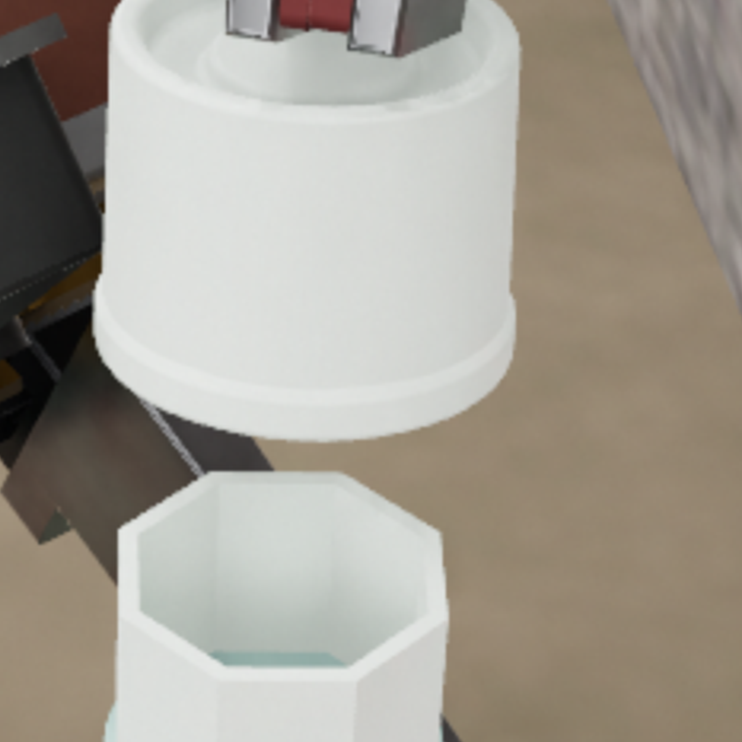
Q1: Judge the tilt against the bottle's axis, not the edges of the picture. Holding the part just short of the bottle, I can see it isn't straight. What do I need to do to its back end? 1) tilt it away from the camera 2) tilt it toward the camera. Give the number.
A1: 2
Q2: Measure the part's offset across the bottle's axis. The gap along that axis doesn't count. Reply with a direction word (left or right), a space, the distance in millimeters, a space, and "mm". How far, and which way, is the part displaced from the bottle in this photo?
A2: right 1 mm
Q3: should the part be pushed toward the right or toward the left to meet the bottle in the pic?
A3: toward the left
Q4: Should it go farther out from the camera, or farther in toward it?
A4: Farther in toward the camera, 13 mm.
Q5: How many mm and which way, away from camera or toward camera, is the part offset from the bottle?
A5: 13 mm away from the camera.
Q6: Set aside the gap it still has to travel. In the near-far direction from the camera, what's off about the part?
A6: It's too far from the camera.
